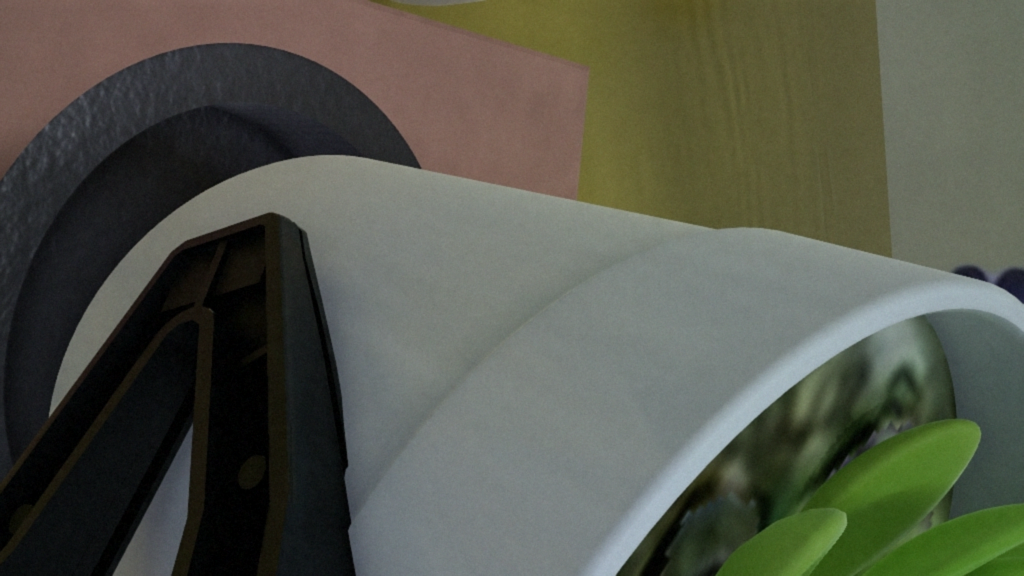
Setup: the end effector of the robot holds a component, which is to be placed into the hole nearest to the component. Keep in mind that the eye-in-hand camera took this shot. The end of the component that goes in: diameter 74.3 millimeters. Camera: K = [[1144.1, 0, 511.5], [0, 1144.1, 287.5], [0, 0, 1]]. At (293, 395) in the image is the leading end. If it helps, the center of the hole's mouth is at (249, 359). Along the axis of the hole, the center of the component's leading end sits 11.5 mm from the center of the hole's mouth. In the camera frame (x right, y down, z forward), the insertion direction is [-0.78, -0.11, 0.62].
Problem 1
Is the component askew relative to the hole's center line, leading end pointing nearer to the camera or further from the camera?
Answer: Further
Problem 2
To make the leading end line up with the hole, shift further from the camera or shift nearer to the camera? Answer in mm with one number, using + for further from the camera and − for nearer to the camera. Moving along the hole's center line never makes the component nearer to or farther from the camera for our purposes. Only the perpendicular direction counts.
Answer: +0.5
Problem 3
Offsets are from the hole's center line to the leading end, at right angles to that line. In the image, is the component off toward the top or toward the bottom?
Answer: Bottom
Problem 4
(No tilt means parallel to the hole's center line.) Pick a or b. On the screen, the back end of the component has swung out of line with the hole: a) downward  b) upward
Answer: a
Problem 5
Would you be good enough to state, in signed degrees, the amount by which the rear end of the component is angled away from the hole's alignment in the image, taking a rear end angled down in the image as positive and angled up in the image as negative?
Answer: +14°
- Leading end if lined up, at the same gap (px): (301, 371)
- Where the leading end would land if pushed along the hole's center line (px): (241, 382)
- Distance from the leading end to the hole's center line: 3.5 mm
